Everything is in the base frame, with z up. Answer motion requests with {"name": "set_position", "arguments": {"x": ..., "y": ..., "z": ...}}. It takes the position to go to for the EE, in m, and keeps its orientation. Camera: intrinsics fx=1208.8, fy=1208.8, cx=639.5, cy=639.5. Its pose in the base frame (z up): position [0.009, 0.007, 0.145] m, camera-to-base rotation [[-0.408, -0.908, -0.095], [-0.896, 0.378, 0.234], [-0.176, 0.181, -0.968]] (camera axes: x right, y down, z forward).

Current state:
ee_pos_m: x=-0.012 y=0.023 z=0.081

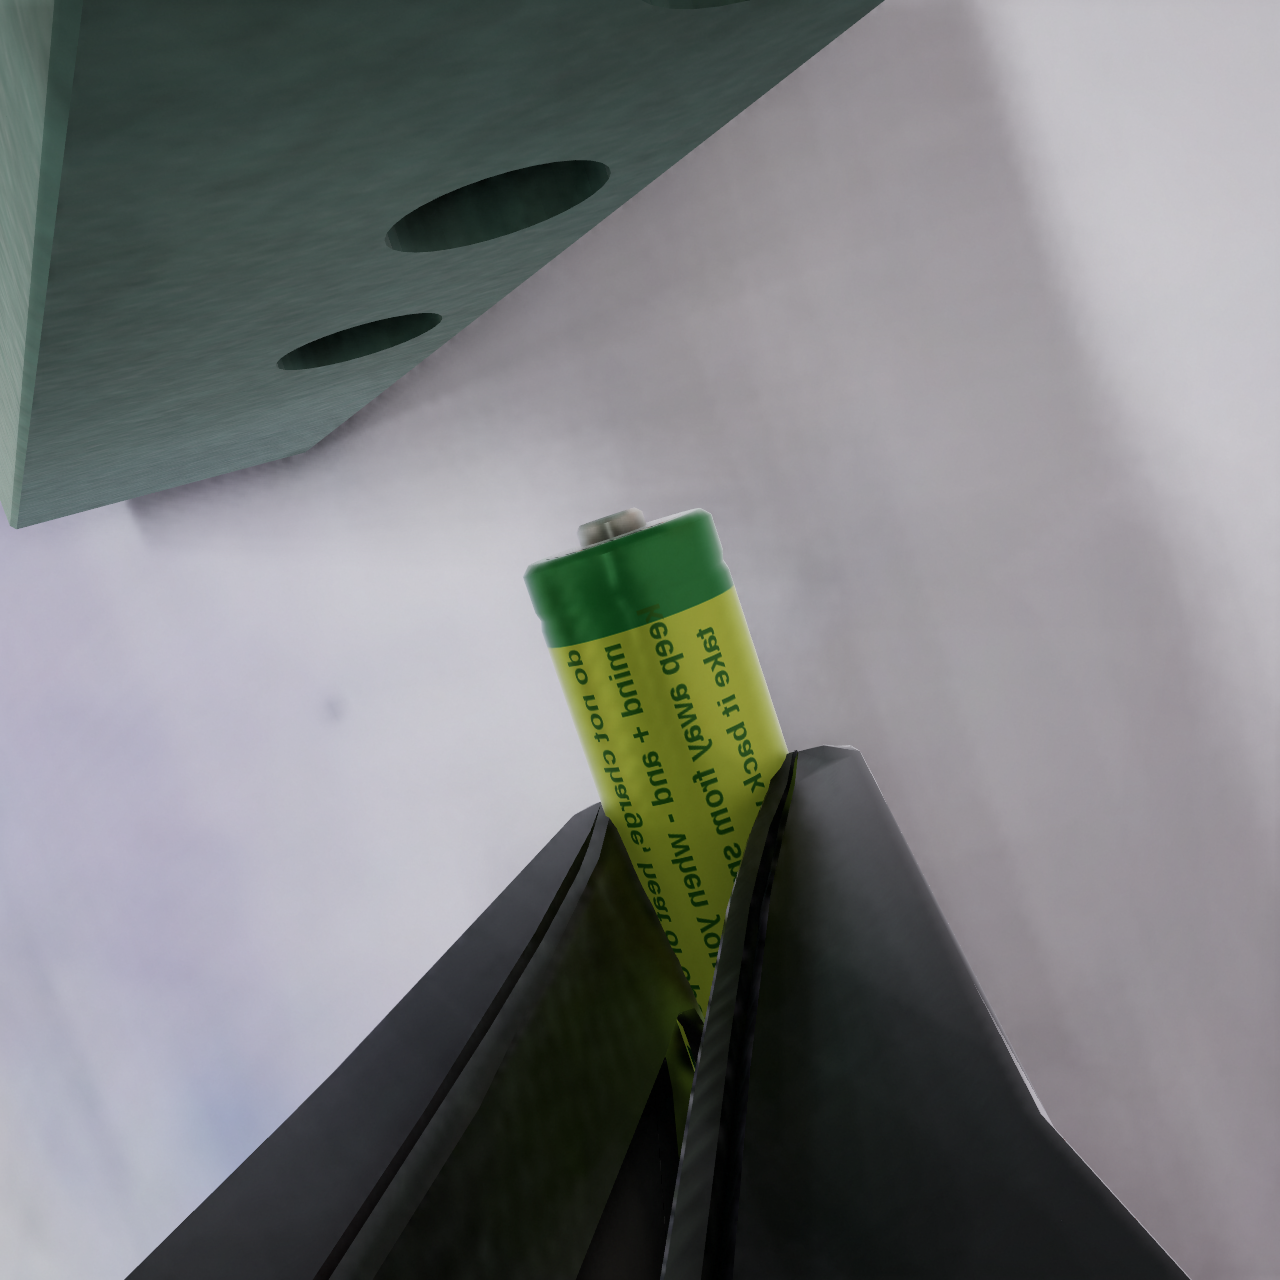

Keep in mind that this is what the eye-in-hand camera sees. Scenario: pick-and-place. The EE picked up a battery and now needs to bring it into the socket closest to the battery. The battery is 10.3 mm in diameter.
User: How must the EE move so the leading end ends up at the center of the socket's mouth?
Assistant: {"name": "set_position", "arguments": {"x": 0.006, "y": 0.023, "z": 0.075}}
